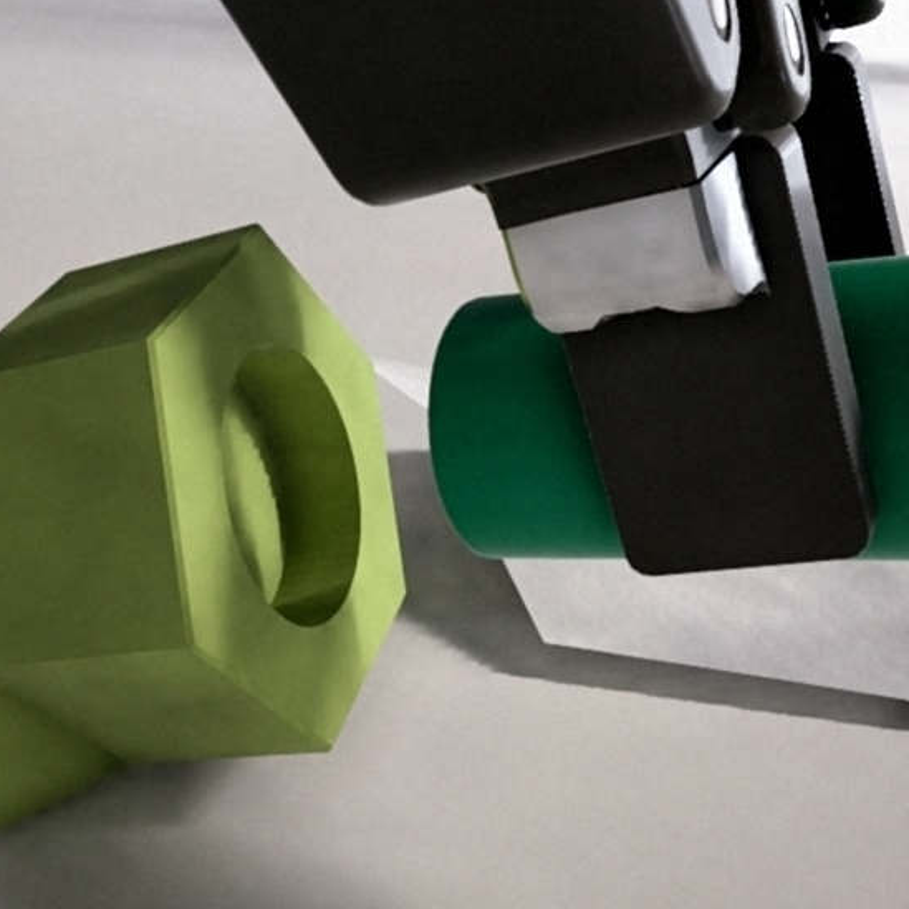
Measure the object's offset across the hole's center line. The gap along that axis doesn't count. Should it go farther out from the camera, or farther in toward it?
Farther in toward the camera, 3.1 mm.
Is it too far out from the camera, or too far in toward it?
Too far out from the camera, 3.1 mm.
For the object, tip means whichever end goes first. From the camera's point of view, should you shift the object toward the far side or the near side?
The near side
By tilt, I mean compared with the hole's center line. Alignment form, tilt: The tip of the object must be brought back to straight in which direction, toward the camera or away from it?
The tip must be brought back 3.7° toward the camera.
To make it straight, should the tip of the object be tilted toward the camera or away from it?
The tip should be tilted 3.7° toward the camera.
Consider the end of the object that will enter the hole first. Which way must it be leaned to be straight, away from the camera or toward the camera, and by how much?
Toward the camera, 3.7°
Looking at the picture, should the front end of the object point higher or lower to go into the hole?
lower
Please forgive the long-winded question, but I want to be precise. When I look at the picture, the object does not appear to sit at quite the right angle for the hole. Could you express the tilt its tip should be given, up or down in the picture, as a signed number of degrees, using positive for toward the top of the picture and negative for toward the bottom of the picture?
-6.2°
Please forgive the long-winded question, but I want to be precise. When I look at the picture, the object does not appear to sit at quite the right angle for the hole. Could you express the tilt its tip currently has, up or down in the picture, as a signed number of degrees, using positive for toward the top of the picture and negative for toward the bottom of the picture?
+6.2°
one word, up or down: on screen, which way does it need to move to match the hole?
down
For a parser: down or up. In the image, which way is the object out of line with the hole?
up
